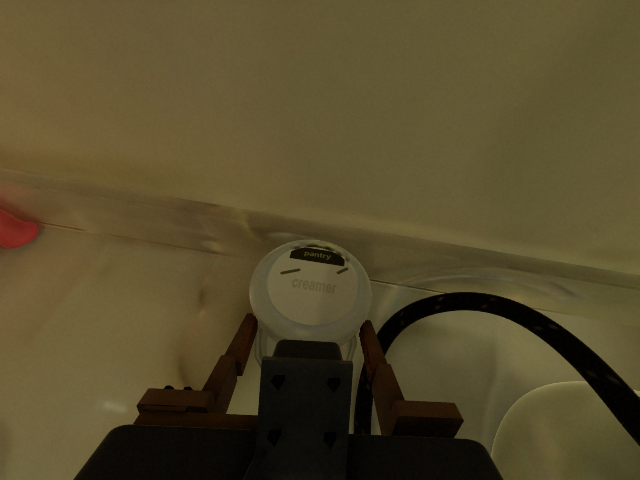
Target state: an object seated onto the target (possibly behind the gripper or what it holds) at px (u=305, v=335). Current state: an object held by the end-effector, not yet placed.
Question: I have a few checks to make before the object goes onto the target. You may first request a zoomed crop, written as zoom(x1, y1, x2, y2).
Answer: zoom(170, 200, 450, 480)
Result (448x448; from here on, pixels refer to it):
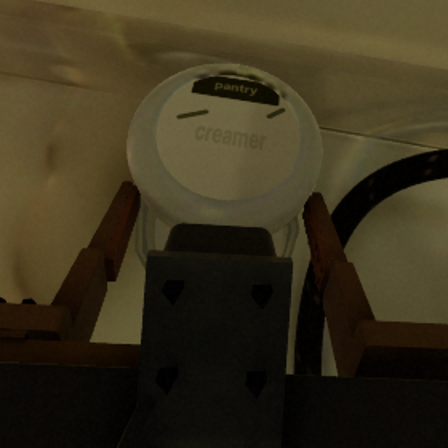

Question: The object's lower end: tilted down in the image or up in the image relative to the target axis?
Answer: down

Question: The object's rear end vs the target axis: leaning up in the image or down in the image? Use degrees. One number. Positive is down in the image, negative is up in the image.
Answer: -11

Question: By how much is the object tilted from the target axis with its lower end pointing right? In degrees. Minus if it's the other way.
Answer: -1

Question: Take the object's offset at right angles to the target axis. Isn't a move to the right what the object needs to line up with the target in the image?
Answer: No

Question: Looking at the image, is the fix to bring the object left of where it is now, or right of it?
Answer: The fix is to bring it left.

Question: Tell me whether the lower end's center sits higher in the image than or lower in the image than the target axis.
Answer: higher

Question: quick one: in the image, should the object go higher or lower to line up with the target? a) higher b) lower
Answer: b

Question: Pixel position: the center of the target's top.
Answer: (217, 216)

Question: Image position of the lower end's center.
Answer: (226, 149)

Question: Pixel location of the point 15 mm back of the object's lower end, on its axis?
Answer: (227, 133)

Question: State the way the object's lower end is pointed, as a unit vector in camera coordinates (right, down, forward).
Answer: [-0.07, 0.67, 0.74]

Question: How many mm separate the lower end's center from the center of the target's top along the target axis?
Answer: Can't tell exactly from nearly end-on: probably 13 to 33 mm. A side view would settle it.

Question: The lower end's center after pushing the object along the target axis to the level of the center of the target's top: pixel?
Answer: (225, 160)
